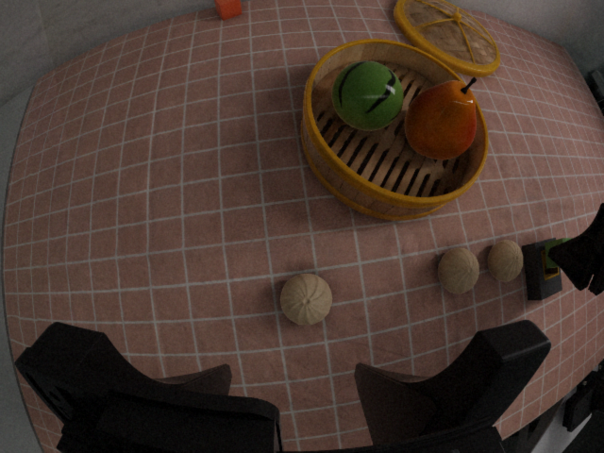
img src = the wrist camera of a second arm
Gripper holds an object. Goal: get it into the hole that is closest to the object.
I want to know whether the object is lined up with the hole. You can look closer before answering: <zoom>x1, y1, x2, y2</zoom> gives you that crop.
<zoom>504, 210, 604, 310</zoom>
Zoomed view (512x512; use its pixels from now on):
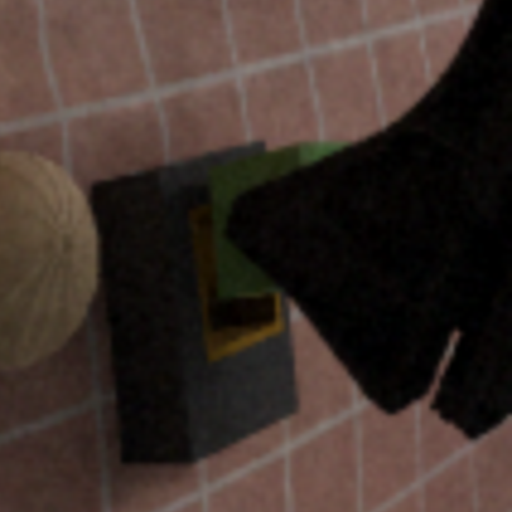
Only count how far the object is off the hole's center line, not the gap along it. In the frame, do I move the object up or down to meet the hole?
down
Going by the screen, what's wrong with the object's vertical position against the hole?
It's high
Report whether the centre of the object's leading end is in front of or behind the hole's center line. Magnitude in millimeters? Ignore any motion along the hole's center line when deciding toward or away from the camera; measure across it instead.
Unclear from this view: somewhere between 14 mm in front and 3 mm in front. I'd look again from closer, or from another side.
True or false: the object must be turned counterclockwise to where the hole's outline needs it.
True
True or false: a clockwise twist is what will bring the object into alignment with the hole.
False
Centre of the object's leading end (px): [246, 231]
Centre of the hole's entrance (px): [238, 271]
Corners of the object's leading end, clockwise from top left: [207, 167], [273, 166], [282, 292], [217, 299]
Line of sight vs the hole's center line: 54 degrees
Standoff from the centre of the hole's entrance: 7 mm
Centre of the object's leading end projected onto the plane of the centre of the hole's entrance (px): [227, 234]
